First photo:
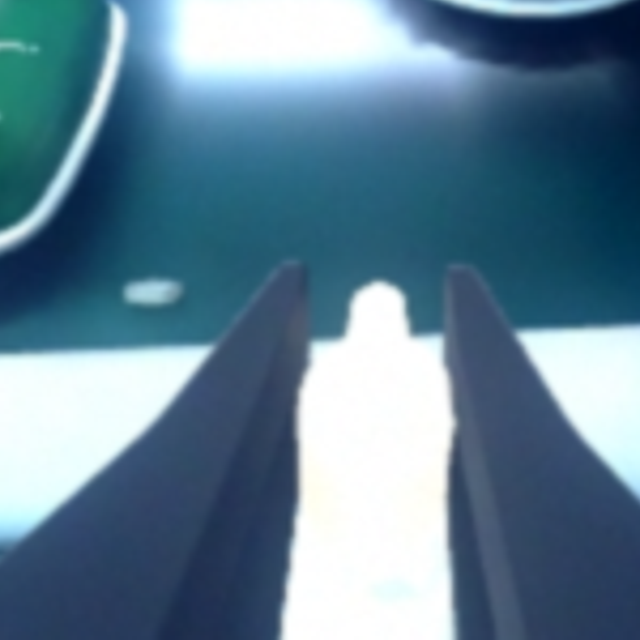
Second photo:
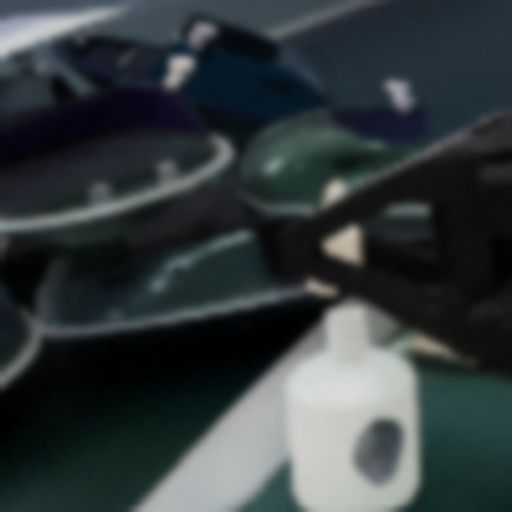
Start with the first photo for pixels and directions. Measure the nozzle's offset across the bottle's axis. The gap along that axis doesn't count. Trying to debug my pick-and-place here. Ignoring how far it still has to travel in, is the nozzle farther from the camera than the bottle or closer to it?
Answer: Farther
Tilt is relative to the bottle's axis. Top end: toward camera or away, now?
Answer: toward
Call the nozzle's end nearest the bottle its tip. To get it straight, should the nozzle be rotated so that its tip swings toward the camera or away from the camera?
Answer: Toward the camera
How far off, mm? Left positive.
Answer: 1.9 mm
